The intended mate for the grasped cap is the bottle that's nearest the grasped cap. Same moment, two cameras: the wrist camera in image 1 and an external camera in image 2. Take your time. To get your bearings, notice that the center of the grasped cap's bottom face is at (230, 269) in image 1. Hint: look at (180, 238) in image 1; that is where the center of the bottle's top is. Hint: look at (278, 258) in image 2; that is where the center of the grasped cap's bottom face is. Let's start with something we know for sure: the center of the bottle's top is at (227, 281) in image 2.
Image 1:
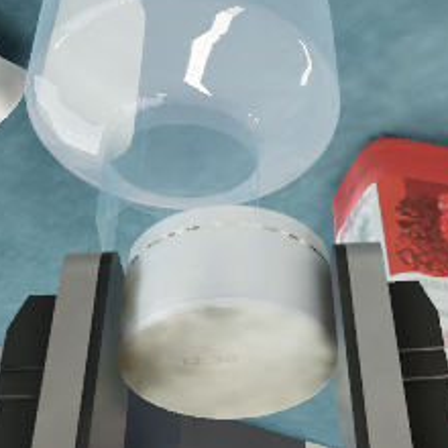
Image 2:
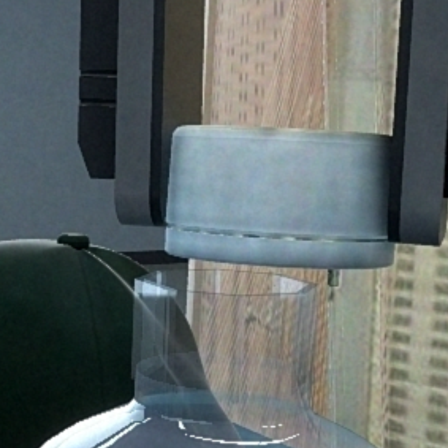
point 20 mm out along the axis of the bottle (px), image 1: (173, 354)
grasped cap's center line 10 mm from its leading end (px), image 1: (229, 324)
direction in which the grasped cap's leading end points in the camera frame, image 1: [-0.06, -0.72, 0.69]
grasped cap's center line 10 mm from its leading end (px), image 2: (282, 186)
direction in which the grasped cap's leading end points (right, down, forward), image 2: [-0.05, 1.00, 0.00]
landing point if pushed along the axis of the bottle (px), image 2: (277, 288)
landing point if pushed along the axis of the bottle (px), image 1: (230, 246)
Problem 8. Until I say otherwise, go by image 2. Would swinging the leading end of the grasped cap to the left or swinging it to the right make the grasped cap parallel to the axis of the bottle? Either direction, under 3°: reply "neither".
neither
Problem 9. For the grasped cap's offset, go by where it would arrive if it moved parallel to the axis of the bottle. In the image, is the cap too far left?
No
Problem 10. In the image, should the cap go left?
Yes
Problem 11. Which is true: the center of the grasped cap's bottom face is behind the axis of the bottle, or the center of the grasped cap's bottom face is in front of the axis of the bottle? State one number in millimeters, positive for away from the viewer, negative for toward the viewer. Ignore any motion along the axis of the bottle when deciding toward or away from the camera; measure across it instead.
-4.2
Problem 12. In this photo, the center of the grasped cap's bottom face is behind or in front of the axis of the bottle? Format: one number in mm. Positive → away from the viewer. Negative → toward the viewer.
-4.2
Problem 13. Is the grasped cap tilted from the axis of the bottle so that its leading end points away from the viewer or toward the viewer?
toward
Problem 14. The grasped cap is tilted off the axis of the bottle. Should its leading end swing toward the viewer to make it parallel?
no
